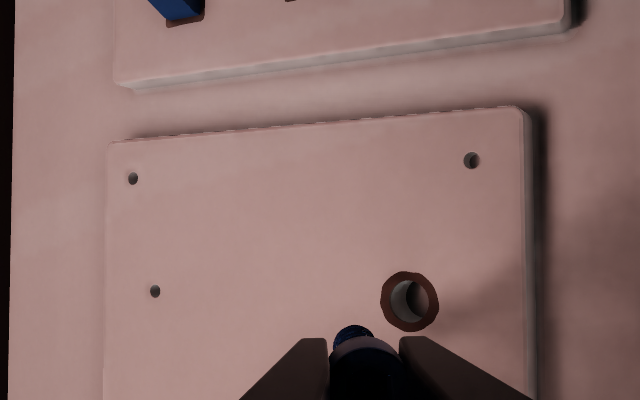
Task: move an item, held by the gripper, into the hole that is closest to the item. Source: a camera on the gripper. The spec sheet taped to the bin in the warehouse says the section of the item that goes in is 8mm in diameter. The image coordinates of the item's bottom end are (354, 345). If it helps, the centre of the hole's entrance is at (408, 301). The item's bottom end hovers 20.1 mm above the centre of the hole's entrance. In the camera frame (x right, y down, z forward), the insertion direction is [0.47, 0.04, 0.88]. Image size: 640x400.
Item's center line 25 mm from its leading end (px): (366, 384)
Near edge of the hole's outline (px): (427, 295)
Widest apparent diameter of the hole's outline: 43 px
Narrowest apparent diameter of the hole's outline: 39 px
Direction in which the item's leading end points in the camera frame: [-0.02, -0.02, 1.00]
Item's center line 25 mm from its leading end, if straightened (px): (284, 369)
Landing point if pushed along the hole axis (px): (395, 332)
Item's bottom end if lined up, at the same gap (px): (369, 311)

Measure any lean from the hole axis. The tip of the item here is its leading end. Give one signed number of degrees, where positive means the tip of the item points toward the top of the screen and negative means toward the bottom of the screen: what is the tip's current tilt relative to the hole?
12

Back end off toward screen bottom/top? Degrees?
Toward screen bottom, 12°

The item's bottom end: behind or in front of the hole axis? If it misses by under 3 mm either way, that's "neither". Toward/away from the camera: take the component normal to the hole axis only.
Behind

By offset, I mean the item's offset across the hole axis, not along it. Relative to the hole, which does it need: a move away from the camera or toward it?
toward

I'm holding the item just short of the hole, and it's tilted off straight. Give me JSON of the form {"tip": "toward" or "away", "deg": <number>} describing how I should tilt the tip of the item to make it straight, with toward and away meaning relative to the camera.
{"tip": "toward", "deg": 27}

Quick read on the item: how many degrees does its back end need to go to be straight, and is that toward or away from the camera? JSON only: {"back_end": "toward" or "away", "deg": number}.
{"back_end": "away", "deg": 27}
